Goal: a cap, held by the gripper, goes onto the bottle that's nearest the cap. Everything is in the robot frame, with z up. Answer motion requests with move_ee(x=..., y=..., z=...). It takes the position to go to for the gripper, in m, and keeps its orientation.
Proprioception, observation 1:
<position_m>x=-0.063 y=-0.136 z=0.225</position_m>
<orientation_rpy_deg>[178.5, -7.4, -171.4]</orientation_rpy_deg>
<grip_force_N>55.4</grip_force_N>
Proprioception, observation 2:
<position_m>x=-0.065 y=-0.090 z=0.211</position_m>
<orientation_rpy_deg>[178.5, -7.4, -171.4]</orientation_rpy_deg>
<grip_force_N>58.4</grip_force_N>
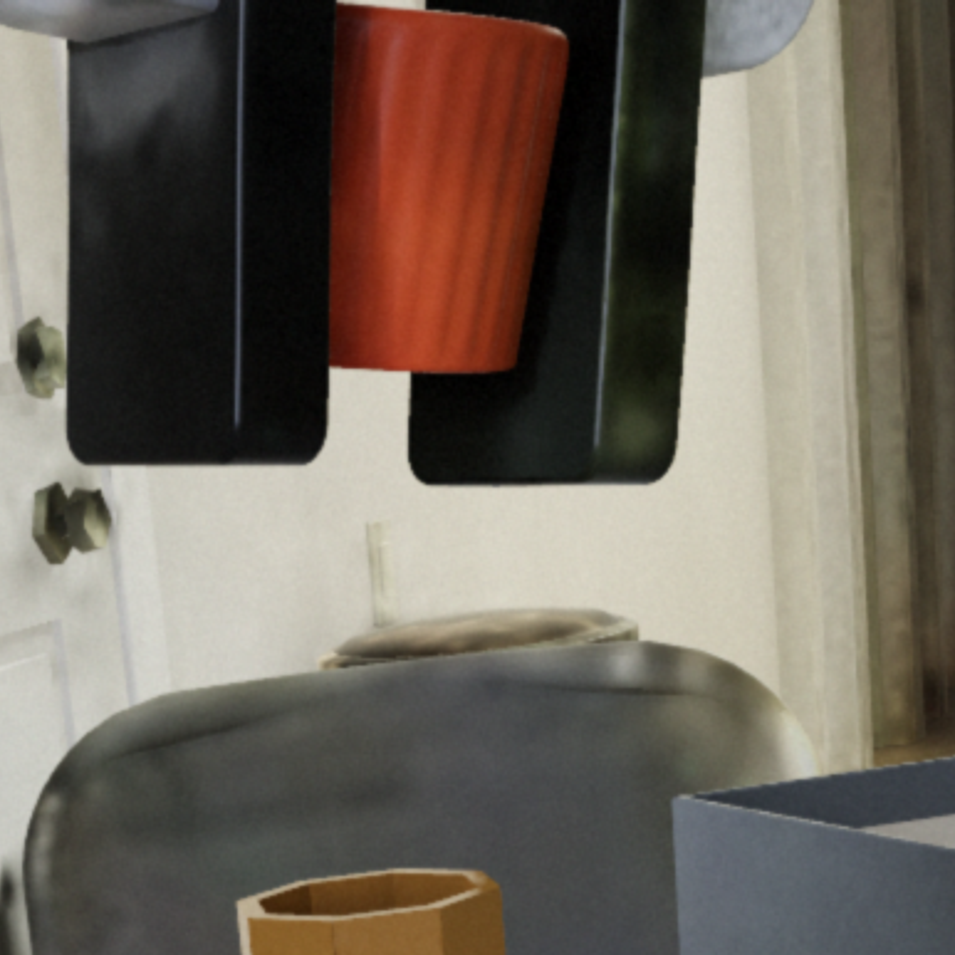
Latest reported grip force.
58.4 N
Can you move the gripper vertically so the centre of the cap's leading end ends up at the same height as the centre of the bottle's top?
move_ee(x=-0.065, y=-0.090, z=0.175)
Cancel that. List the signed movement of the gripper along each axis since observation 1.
x=-0.002 y=0.046 z=-0.014
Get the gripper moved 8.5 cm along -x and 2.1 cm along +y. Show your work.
Now at x=-0.065 y=-0.090 z=0.211
Move by x=-0.085 y=0.021 z=0.000
x: -0.065 - 0.085 = -0.150
y: -0.090 + 0.021 = -0.069
z: 0.211 + 0.000 = 0.211
Answer: move_ee(x=-0.150, y=-0.069, z=0.211)
